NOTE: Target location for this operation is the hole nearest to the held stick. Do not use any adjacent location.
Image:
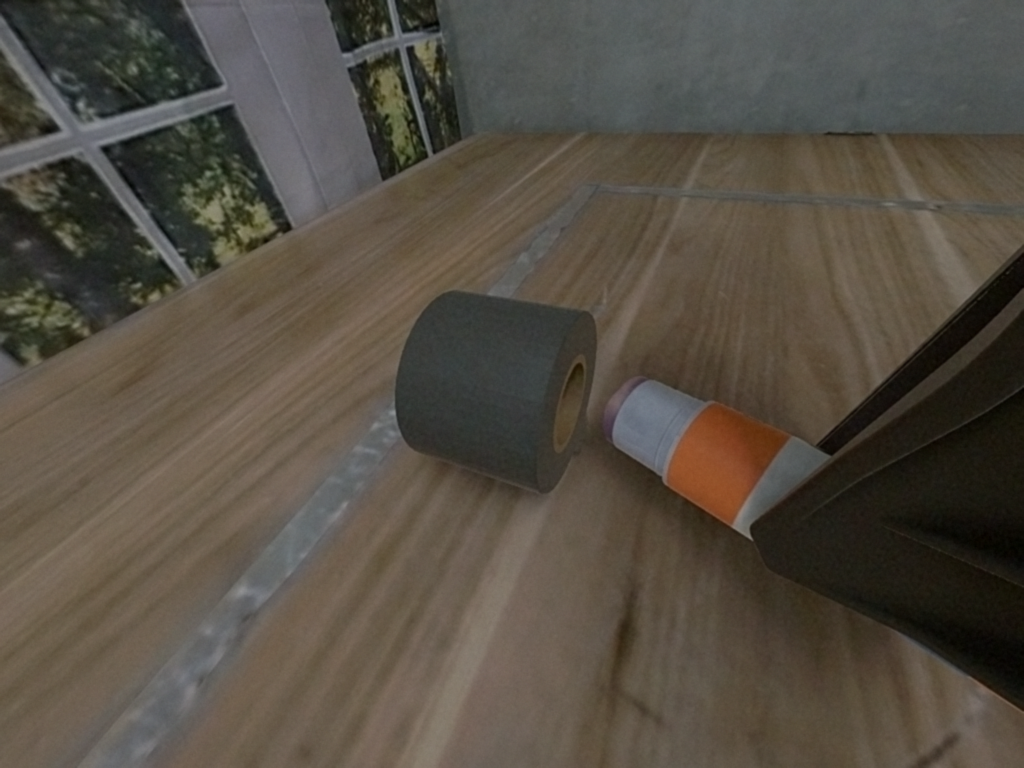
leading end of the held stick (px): [622, 407]
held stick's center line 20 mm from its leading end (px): [677, 436]
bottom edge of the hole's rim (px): [561, 445]
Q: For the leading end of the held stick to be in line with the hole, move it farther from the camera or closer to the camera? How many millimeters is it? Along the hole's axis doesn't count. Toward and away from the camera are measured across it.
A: 2 mm closer
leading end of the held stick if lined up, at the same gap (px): [619, 416]
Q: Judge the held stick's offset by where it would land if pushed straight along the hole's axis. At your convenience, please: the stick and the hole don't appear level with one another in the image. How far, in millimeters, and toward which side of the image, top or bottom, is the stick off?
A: Toward the top, 3 mm
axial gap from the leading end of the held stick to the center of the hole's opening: 16 mm
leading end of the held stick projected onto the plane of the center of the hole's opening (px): [574, 395]
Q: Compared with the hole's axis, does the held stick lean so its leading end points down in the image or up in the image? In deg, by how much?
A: 14° up
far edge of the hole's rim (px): [579, 405]
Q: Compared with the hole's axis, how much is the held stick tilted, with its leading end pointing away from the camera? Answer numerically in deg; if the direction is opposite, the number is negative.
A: 22
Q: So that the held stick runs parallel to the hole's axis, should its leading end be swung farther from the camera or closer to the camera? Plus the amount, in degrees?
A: 22° closer
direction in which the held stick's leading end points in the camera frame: [-0.63, -0.40, 0.66]
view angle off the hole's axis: 77°
